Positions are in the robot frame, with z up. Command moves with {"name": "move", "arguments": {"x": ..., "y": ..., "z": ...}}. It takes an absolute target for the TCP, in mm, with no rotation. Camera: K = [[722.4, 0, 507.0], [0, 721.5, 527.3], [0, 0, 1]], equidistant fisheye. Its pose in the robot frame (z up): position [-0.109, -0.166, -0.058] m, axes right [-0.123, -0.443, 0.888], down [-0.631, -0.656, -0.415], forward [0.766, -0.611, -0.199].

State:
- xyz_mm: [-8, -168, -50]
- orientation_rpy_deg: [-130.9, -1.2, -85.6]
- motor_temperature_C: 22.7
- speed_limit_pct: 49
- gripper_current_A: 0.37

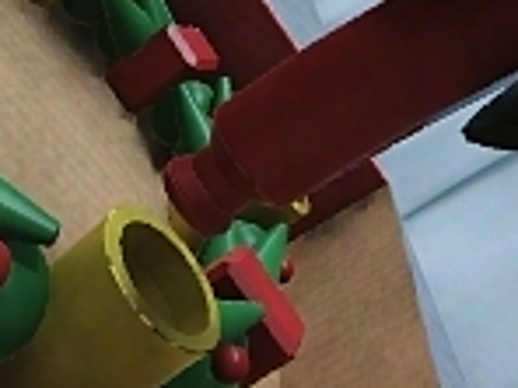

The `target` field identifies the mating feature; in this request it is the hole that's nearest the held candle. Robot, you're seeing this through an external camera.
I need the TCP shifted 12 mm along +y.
{"name": "move", "arguments": {"x": -8, "y": -156, "z": -50}}
